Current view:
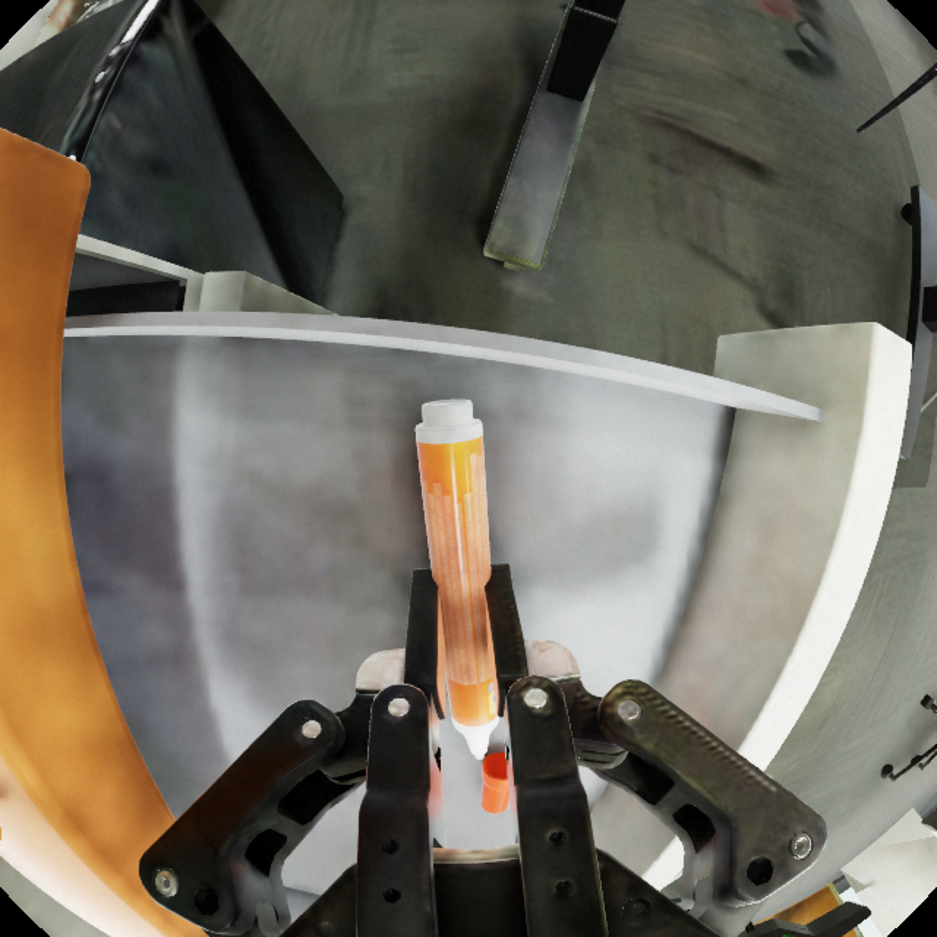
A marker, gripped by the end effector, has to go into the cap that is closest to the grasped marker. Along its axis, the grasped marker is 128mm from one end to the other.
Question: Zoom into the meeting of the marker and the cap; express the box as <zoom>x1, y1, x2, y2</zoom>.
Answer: <zoom>410, 670, 560, 820</zoom>
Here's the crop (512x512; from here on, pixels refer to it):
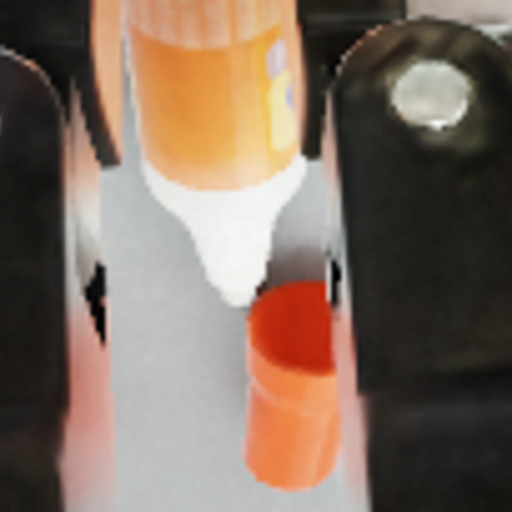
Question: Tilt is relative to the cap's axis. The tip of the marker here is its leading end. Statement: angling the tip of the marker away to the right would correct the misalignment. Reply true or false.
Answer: false
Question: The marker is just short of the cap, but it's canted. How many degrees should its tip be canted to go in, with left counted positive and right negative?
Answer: +6.8°
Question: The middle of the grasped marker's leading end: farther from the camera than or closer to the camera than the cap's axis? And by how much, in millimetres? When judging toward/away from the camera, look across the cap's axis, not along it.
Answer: 1.8 mm farther
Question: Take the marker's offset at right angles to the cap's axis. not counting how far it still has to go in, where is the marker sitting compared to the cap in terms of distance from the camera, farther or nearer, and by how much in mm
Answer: farther, 1.8 mm
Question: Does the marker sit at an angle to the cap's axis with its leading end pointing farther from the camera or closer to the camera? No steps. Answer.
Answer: Farther
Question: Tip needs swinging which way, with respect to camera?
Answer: Toward the camera.
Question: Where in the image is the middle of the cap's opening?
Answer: (313, 326)
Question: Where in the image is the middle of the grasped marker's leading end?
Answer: (238, 296)
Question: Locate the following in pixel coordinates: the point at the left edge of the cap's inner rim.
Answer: (254, 319)
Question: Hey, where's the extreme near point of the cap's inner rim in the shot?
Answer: (308, 369)
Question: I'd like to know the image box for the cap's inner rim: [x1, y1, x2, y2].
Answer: [254, 285, 372, 369]
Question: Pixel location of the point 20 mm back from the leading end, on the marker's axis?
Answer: (227, 186)
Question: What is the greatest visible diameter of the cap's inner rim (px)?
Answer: 118
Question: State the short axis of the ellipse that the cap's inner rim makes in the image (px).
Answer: 84
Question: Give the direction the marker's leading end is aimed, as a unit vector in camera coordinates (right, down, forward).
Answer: [0.07, 0.96, 0.27]
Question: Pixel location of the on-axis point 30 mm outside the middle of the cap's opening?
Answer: (344, 141)
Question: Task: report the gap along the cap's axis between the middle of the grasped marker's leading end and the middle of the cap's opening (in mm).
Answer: 1.7
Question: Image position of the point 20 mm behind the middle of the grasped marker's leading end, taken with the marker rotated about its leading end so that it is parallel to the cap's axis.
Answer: (253, 176)
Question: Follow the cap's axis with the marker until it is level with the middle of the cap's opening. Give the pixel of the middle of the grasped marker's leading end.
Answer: (237, 306)
